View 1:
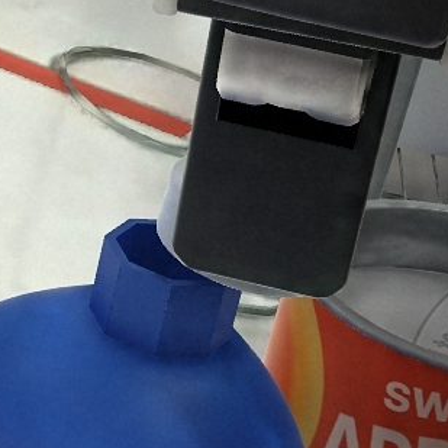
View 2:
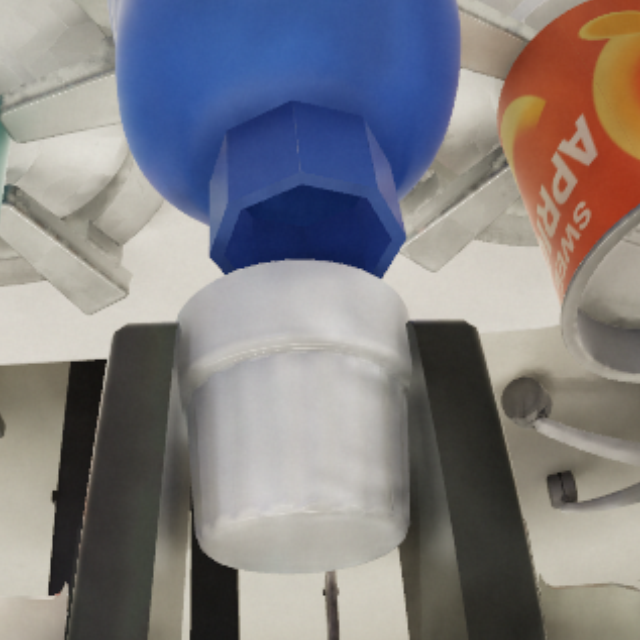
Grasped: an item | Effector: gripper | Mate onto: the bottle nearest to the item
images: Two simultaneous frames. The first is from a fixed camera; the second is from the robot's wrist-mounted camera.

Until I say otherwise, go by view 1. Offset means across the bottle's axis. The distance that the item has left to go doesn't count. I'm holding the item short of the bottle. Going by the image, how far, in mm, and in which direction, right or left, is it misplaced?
8.8 mm, right
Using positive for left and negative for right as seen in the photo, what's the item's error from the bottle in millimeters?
-8.8 mm
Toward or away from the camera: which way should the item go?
Away from the camera
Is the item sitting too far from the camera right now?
No
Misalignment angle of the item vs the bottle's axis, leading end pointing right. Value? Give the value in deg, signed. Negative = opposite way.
-2
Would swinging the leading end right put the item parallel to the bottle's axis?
Yes
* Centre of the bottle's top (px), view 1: (176,251)
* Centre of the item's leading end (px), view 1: (245,250)
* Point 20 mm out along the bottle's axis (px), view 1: (209,117)
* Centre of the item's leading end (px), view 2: (291,331)
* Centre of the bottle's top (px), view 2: (308,248)
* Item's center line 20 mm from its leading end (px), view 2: (300,511)
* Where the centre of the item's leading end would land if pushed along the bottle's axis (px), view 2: (289,304)
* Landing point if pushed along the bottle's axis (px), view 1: (238,273)
